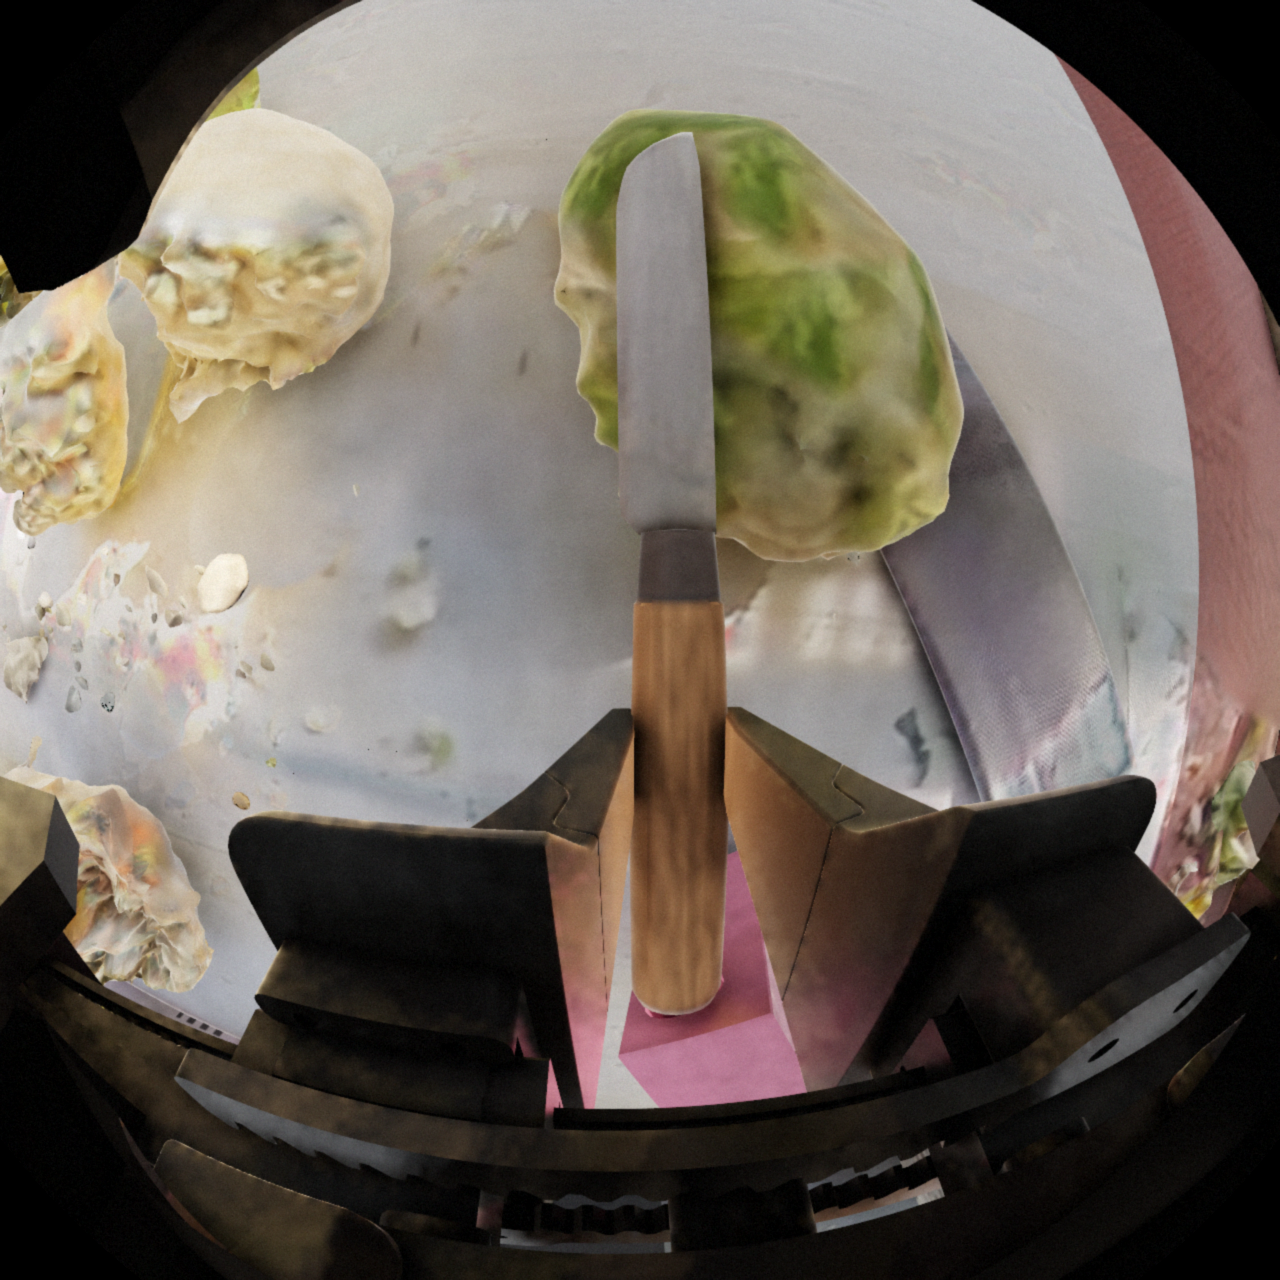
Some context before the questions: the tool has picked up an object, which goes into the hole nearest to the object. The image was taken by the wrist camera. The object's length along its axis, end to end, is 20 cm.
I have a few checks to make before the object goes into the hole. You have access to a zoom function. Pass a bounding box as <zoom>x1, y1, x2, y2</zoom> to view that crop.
<zoom>400, 760, 830, 1190</zoom>
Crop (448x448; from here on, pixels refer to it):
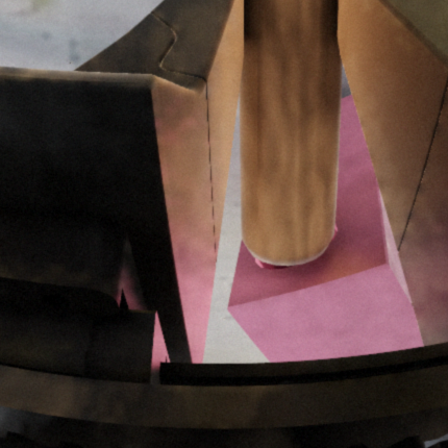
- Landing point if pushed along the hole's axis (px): (295, 261)
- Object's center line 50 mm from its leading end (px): (289, 70)
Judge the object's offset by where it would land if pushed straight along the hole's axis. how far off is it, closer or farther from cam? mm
closer, 7 mm
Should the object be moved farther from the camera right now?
Yes
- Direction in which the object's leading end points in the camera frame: [0.02, 0.99, 0.15]
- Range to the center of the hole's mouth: 15.4 cm
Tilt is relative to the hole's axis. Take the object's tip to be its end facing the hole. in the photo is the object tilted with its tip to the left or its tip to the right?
left
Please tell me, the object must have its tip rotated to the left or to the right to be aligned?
To the right.
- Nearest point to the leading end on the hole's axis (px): (287, 231)
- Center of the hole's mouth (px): (295, 243)
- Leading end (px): (287, 248)
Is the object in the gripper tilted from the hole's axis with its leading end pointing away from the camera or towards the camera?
Away
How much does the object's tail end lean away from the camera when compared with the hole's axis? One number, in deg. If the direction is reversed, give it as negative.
-14
